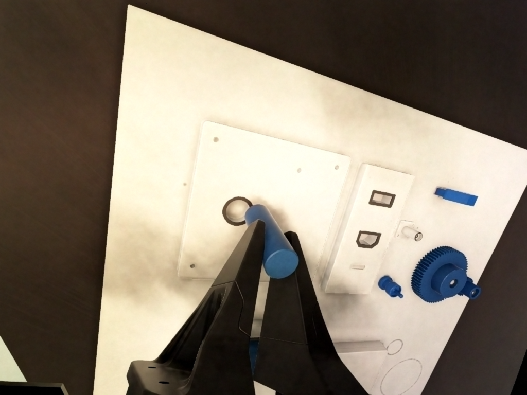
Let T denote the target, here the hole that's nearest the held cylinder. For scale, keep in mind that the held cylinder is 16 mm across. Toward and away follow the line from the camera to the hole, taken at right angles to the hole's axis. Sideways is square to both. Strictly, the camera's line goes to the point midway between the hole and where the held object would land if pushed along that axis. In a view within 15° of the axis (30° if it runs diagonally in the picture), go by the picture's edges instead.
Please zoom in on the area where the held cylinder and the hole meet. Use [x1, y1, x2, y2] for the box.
[200, 160, 310, 270]
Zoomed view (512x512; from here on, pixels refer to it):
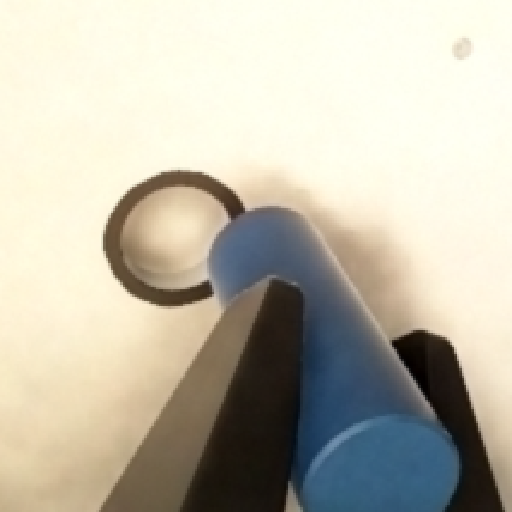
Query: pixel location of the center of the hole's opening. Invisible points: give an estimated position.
(177, 240)
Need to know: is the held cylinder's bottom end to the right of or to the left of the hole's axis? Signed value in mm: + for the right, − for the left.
9.5
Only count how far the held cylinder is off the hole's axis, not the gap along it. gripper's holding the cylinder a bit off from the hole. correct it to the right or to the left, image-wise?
to the left
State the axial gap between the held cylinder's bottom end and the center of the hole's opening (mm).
19.9 mm
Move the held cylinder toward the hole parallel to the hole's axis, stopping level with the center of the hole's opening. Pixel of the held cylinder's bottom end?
(234, 212)
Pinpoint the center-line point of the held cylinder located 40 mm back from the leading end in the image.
(354, 432)
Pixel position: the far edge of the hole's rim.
(203, 285)
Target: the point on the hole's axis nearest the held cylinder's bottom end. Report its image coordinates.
(201, 290)
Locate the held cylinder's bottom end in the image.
(265, 258)
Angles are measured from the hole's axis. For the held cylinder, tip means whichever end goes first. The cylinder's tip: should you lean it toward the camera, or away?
away
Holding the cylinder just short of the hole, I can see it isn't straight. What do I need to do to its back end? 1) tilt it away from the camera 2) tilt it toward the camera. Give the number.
2
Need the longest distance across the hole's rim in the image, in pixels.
115 px
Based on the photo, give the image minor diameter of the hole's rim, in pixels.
104 px
